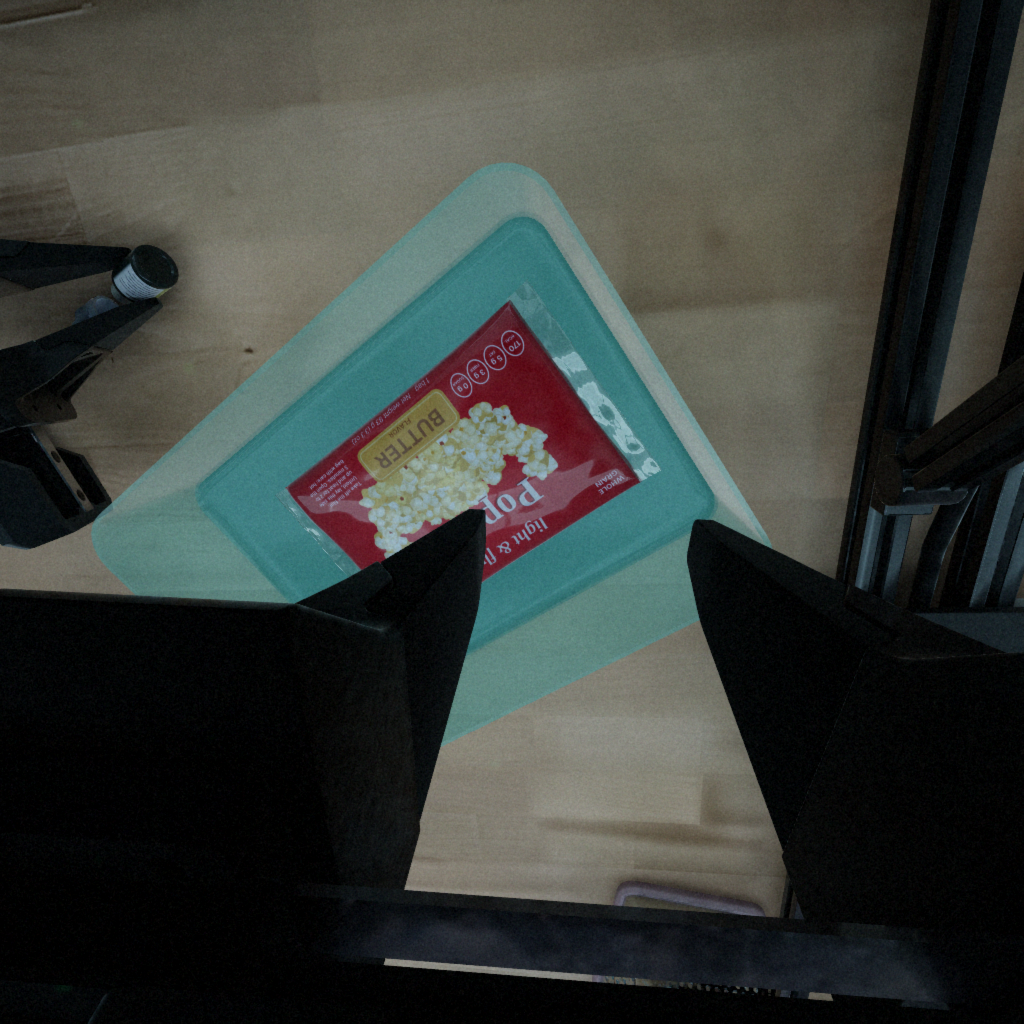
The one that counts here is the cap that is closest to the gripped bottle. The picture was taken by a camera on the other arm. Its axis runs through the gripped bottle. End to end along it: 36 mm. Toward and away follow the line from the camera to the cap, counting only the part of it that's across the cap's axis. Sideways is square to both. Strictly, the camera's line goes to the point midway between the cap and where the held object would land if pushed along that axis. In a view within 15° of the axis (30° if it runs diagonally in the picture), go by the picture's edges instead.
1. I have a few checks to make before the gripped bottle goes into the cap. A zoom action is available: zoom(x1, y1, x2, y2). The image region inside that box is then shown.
zoom(50, 210, 230, 390)
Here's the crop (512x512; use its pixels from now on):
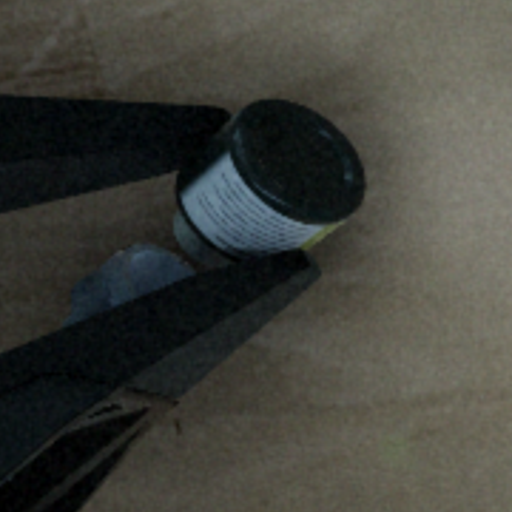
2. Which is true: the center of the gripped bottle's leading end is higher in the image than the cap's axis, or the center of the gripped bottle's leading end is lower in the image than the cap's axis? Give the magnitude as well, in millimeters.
higher, 5.1 mm
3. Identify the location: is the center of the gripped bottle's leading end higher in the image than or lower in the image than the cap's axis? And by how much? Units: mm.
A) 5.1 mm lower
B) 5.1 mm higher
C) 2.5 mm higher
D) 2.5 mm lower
B
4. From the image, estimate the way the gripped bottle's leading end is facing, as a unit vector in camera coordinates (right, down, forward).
[-0.82, 0.11, 0.56]
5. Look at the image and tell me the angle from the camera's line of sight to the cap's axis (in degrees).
50 degrees
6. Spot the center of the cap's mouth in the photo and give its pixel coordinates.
(172, 293)
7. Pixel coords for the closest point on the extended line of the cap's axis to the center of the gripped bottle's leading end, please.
(226, 269)
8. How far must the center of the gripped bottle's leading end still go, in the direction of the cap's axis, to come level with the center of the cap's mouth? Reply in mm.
12.1 mm
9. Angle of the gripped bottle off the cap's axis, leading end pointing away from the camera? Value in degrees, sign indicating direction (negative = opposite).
22
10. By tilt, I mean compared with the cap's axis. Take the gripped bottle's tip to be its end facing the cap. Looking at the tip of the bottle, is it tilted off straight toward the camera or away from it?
Away
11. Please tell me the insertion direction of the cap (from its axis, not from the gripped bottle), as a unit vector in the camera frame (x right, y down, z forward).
[-0.94, 0.26, 0.22]
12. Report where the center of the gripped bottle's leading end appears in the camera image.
(210, 236)
